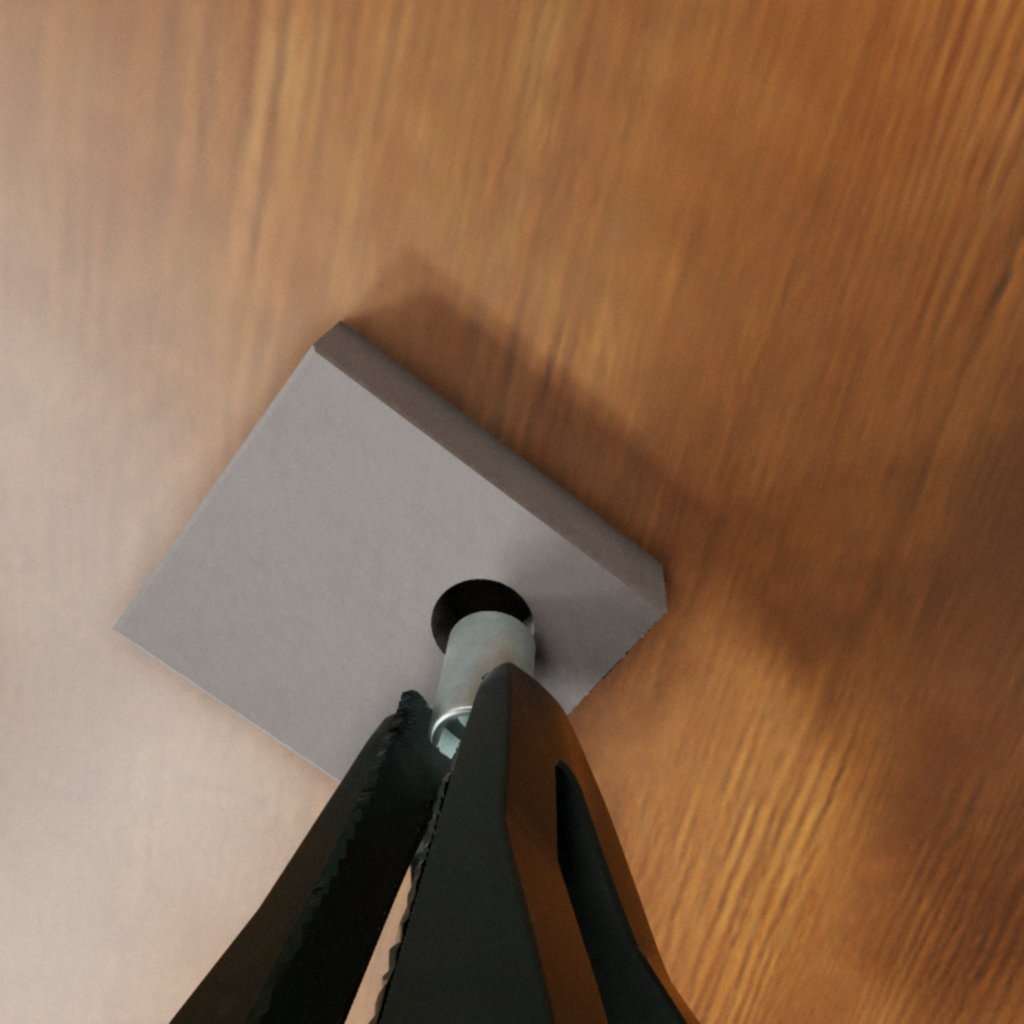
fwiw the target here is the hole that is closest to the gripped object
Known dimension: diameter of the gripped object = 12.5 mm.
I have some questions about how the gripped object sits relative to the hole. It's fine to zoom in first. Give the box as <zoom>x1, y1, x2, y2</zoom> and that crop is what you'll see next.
<zoom>410, 560, 620, 770</zoom>
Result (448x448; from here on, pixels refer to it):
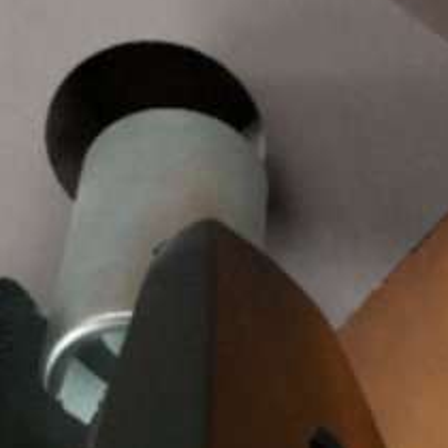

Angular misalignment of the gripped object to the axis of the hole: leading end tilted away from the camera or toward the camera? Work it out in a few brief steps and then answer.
Leading end at (175, 179)
10 mm back along its center line: (159, 277)
If it were straight, that would be at (159, 255)
The difference has a component of 23.0 px away from the camera
At about 13.84 px/mm, that's 23.0 / 13.84 = 1.7 mm
Its back end leans asin(1.7 / 10) = 10° that way, so its leading end points toward the camera
Answer: toward

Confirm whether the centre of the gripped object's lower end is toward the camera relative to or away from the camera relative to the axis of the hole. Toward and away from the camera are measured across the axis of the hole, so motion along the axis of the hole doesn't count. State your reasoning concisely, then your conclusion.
Leading end at (175, 179), hole at (154, 140)
Gap along the axis ≈ 1.8 mm
Pushed straight in, it lands at (178, 166)
Its miss has a component of 20.0 px away from the camera
Scale that way ≈ 13.19 px/mm
Offset = 20.0 / 13.19 = 1.5 mm
Answer: away

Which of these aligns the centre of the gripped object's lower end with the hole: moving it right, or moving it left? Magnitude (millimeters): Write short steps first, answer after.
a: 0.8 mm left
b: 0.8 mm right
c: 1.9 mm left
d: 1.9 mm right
Leading end at (175, 179), hole at (154, 140)
Gap along the axis ≈ 1.8 mm
Pushed straight in, it lands at (178, 166)
Its miss has a component of 28.9 px right
Scale that way ≈ 14.9 px/mm
Offset = 28.9 / 14.9 = 1.9 mm
Answer: c

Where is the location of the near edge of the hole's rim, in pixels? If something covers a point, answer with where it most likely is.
(175, 43)

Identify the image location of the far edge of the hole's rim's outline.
(134, 234)

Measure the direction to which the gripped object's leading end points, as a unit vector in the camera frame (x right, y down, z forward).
[0.09, -0.51, 0.85]

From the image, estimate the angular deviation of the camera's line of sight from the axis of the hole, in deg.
28°

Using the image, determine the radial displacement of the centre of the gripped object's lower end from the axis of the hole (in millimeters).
2.5 mm
